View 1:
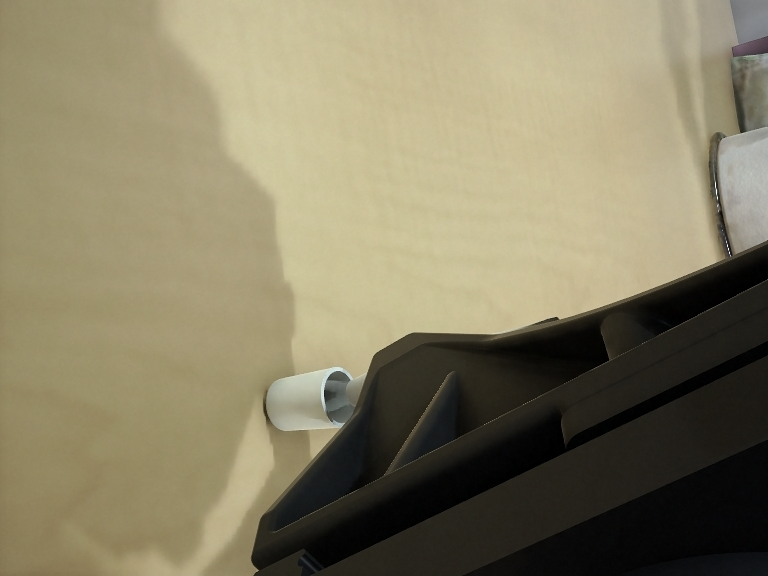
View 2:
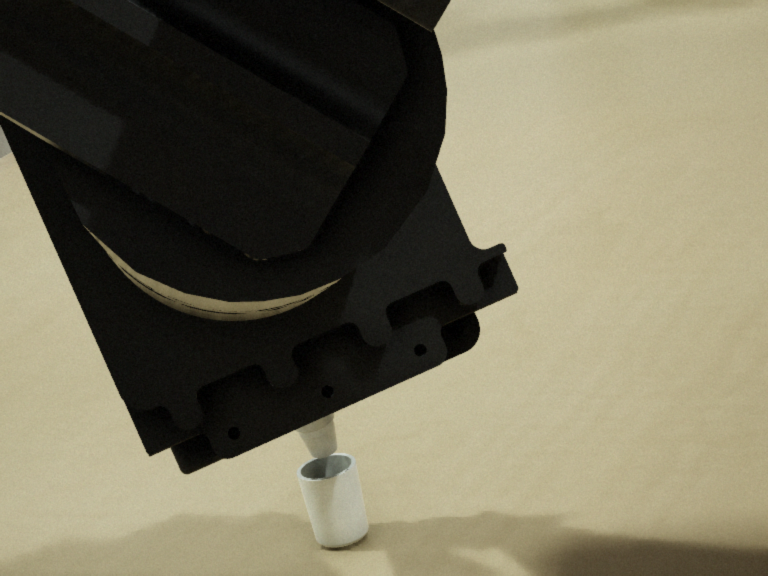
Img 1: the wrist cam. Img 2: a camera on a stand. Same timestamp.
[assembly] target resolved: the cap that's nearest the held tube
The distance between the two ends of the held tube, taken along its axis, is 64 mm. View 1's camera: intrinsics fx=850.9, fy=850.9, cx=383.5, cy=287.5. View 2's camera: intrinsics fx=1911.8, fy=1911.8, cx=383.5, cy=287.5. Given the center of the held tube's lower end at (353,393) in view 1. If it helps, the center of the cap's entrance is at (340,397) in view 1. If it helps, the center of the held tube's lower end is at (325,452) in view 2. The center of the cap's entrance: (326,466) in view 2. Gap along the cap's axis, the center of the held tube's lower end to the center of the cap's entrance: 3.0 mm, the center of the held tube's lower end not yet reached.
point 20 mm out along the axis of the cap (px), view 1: (407,388)
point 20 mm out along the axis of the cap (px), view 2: (308,393)
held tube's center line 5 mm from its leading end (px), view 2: (319,435)
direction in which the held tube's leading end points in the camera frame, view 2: [0.28, 0.89, 0.37]
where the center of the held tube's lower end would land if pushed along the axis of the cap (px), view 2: (327,463)
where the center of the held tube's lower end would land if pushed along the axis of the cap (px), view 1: (343,394)

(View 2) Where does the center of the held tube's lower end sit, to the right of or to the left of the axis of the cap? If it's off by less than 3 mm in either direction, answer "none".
none

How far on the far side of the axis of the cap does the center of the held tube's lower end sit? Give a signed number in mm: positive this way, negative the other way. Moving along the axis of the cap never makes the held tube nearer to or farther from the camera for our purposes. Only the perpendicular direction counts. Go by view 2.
1

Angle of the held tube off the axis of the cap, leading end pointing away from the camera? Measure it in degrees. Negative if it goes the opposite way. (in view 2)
3

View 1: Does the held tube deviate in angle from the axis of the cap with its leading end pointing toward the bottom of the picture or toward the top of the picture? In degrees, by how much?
down, 2°

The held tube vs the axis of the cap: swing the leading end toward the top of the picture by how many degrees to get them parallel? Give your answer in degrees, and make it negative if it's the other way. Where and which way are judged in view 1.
2
